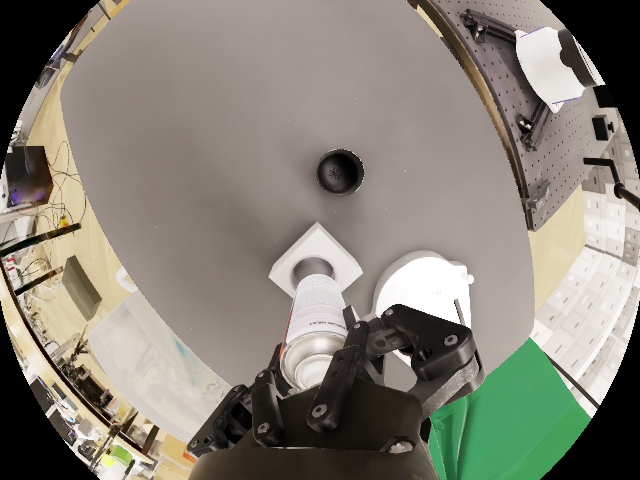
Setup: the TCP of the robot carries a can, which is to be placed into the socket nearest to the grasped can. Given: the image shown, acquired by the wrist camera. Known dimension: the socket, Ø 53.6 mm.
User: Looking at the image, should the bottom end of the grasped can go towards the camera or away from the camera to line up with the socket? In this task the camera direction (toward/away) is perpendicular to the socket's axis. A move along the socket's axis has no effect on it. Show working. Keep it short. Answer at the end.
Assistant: Leading end at (317, 294), socket at (313, 277)
Gap along the axis ≈ 11.5 mm
Pushed straight in, it lands at (317, 290)
Its miss has a component of 12.6 px away from the camera
Scale that way ≈ 0.73 px/mm
Offset = 12.6 / 0.73 = 17.3 mm
Final answer: towards
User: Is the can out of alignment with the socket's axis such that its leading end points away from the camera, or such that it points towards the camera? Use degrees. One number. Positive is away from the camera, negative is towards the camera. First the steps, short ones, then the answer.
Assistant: If it were straight, the can would be seen about 28° from end-on
It's seen about 19° from end-on
Its back end leans 28 - 19 = 9° towards the camera, so its leading end points away from the camera
Final answer: 9
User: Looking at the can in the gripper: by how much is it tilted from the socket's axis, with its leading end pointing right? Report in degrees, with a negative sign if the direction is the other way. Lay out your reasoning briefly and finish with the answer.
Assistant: Leading end at (317, 294)
50 mm back along its center line: (318, 310)
If it were straight, that would be at (319, 318)
The difference has a component of 0.6 px left
At about 1.02 px/mm, that's 0.6 / 1.02 = 0.6 mm
Its back end leans asin(0.6 / 50) = 1° that way, so its leading end points right
Final answer: 1
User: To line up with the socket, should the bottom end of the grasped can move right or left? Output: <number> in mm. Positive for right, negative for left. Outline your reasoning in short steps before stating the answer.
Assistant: Leading end at (317, 294), socket at (313, 277)
Gap along the axis ≈ 11.5 mm
Pushed straight in, it lands at (317, 290)
Its miss has a component of 3.3 px right
Scale that way ≈ 0.82 px/mm
Offset = 3.3 / 0.82 = 4.0 mm
Final answer: -4.0
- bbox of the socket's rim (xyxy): [291, 256, 335, 297]
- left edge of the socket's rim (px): (291, 278)
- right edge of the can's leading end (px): (339, 293)
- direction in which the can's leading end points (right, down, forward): [-0.02, -0.09, 1.00]
